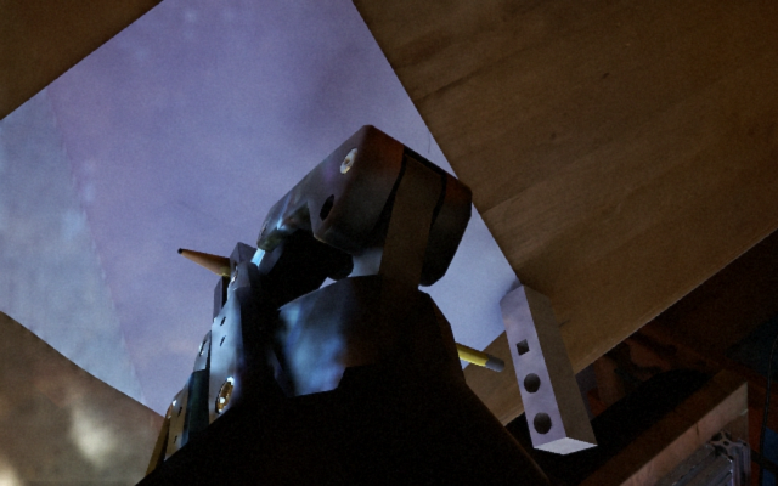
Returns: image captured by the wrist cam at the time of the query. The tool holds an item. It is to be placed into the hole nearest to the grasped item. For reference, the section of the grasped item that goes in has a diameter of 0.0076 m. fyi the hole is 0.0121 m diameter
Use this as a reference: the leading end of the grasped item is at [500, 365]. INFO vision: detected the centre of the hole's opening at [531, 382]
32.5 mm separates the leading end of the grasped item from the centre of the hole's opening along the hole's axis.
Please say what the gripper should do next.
Shift the item 3.6 mm down in the image and 2.3 mm away from the camera. Then guide it straight in.
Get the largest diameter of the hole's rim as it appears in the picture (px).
20 px
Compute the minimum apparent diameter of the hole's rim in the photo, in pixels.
17 px
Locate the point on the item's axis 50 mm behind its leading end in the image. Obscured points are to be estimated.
[435, 342]
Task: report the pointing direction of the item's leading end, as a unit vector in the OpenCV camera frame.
[0.79, 0.38, 0.49]
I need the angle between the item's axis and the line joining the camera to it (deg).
41 degrees
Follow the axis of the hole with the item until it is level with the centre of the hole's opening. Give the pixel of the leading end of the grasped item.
[536, 378]
